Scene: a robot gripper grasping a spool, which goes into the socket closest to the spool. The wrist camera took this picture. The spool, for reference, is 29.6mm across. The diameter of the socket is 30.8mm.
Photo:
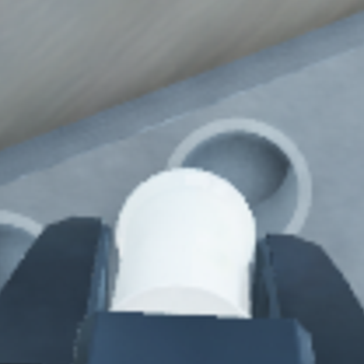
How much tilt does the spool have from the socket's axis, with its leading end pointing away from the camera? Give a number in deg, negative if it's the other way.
-4
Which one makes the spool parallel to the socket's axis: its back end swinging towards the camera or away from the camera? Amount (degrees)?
Towards, 4°
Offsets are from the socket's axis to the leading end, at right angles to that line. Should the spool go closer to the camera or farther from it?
Farther
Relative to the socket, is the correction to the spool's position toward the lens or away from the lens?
Away from the lens
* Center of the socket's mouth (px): (236, 191)
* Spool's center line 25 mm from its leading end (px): (181, 294)
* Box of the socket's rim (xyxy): [174, 130, 299, 252]
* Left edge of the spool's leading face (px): (117, 232)
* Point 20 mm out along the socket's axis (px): (238, 222)
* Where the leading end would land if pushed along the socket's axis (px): (190, 185)
